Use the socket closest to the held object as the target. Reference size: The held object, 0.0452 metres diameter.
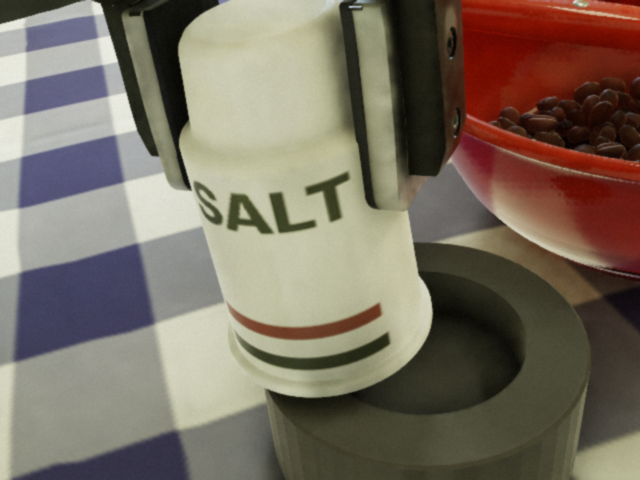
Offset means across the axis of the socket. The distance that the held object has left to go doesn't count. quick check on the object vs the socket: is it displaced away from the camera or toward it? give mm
away from the camera, 1 mm
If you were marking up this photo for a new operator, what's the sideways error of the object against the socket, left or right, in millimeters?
Left, 20 mm
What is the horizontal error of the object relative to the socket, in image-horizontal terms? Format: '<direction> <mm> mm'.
left 20 mm
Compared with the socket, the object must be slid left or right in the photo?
Right
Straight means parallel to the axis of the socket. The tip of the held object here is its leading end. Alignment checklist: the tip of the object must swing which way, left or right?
left
